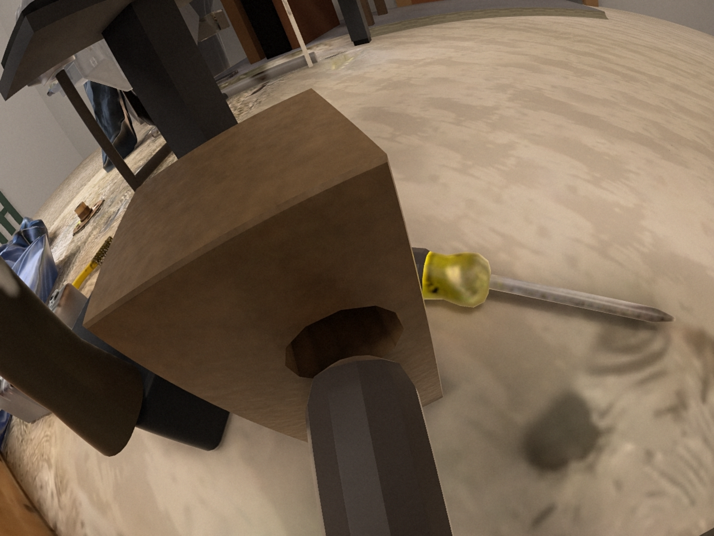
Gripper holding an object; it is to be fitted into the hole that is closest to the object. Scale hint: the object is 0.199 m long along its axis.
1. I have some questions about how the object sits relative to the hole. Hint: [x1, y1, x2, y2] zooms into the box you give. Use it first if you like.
[200, 226, 510, 536]
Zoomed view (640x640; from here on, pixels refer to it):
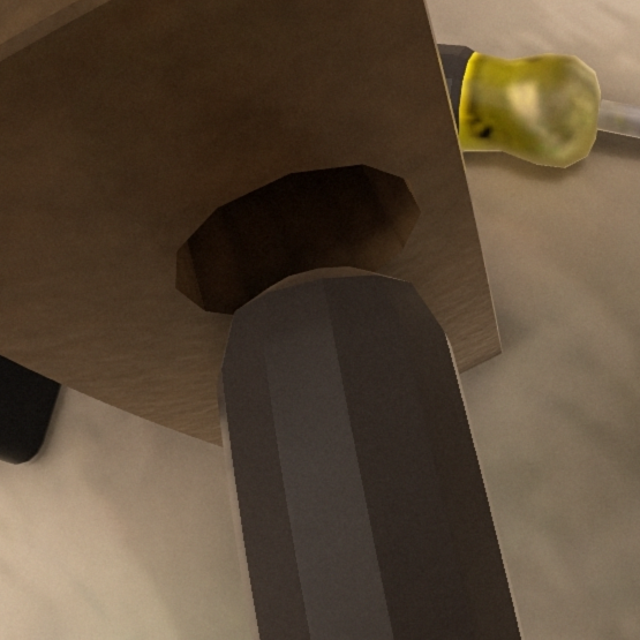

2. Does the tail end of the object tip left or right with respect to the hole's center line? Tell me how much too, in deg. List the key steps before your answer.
Leading end at [318, 289]
30 mm back along its center line: [378, 573]
If it were straight, that would be at [427, 559]
The difference has a component of 52.3 px left
At about 11.25 px/mm, that's 52.3 / 11.25 = 4.6 mm
Its tail end leans asin(4.6 / 30) = 9° that way, so its leading end points right
So: Left, 9 degrees

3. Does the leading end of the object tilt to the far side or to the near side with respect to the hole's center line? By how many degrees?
Near side, 4 degrees

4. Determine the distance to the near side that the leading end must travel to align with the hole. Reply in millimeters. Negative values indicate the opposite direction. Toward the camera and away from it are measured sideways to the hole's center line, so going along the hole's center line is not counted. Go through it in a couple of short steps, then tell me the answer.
Leading end at [318, 289], hole at [301, 251]
Gap along the axis ≈ 1.2 mm
Pushed straight in, it lands at [314, 280]
Its miss has a component of 31.4 px to the far side
Scale that way ≈ 4.65 px/mm
Offset = 31.4 / 4.65 = 6.8 mm
So: +6.8

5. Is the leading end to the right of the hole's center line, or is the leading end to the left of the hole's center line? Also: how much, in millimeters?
Right, 0.3 mm
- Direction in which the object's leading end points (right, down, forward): [-0.18, -0.75, 0.64]
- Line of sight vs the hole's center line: 60 degrees
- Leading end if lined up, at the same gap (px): [304, 261]
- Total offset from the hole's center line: 6.8 mm
